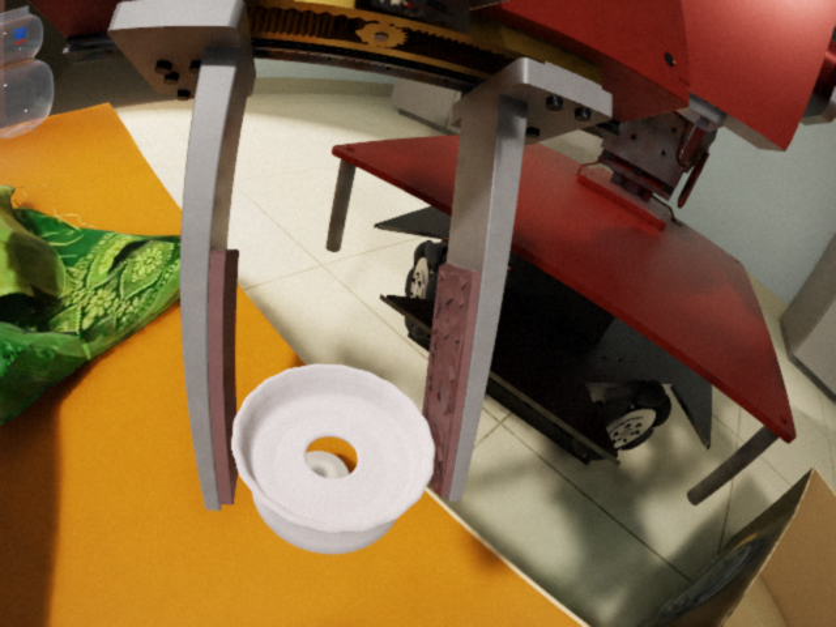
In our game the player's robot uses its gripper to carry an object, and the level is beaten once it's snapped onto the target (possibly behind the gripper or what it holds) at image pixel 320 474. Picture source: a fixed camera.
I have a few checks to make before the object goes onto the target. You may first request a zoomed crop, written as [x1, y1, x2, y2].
[210, 400, 430, 620]
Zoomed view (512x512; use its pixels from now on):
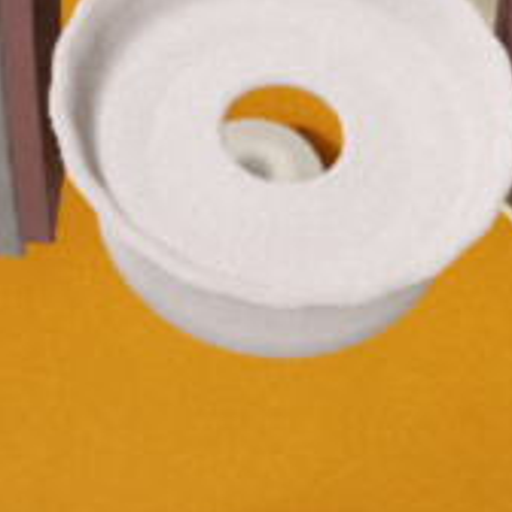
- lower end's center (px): [274, 194]
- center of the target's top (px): [256, 173]
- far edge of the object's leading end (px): [296, 57]
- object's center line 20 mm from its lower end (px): [288, 100]
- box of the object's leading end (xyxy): [96, 54, 449, 358]
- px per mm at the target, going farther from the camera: 7.2
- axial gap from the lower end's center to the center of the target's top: 1.3 mm
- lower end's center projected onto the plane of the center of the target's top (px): [273, 198]
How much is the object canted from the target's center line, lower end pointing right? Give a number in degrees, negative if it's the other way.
1
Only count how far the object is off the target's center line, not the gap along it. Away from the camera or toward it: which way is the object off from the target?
toward
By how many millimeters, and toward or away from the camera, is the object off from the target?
3.0 mm toward the camera.
